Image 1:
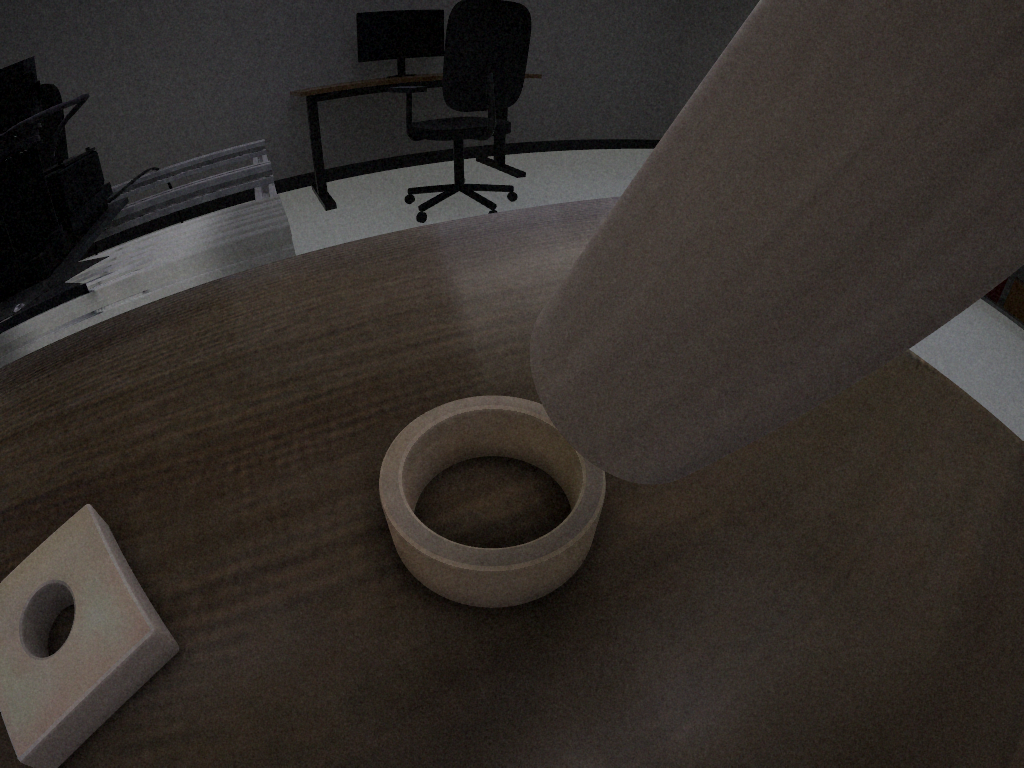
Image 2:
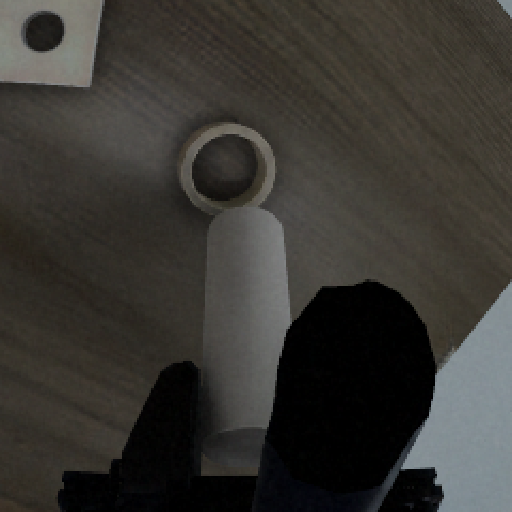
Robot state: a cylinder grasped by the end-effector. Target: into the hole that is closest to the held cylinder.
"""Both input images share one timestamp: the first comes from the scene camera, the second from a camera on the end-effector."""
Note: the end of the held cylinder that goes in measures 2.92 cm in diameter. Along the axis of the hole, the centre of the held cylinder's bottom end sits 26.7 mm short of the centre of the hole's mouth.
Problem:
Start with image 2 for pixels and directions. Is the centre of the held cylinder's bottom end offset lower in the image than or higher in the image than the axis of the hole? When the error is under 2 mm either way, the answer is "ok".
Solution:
Lower
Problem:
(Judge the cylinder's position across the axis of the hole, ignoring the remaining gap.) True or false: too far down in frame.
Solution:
True
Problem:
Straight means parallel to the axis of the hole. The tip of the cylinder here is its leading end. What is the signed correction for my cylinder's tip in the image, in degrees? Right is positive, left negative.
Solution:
-11.7°
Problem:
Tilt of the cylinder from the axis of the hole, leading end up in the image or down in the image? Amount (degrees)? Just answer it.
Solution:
25.9 degrees up
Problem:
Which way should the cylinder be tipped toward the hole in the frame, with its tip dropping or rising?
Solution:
dropping
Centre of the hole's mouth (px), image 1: (492, 467)
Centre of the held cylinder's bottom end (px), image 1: (632, 377)
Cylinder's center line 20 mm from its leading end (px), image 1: (734, 286)
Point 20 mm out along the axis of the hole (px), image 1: (490, 379)
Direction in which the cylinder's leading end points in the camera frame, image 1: [-0.35, 0.45, 0.82]
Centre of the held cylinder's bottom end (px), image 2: (245, 234)
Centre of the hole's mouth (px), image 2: (229, 172)
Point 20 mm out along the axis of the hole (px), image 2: (240, 180)
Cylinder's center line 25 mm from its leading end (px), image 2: (246, 282)
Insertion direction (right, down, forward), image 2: [-0.25, -0.42, 0.87]
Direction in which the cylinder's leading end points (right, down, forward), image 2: [-0.02, -0.79, 0.62]
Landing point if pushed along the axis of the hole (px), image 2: (231, 217)
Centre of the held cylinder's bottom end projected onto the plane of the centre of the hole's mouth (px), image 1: (601, 500)
